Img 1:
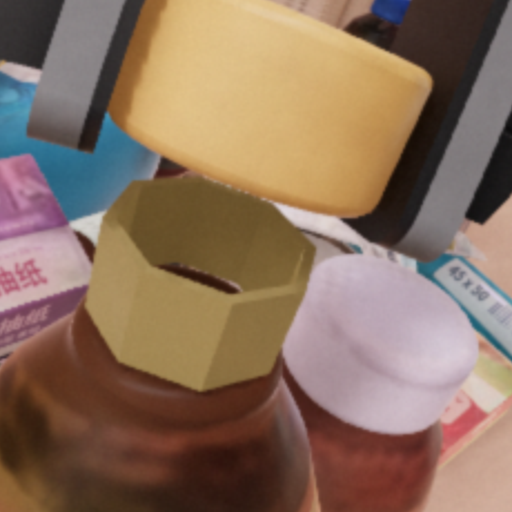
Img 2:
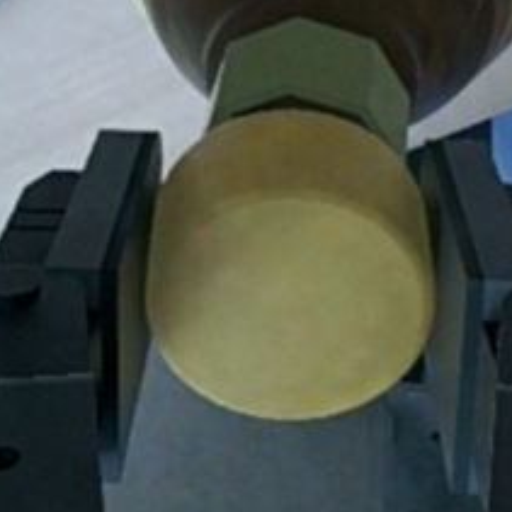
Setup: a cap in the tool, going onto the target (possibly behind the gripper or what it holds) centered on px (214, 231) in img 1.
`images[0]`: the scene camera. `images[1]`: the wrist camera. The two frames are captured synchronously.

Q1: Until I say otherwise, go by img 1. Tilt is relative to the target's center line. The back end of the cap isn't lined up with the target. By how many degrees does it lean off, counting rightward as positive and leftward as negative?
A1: +3.6°
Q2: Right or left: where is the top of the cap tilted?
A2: right
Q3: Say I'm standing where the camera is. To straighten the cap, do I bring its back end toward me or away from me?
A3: Toward
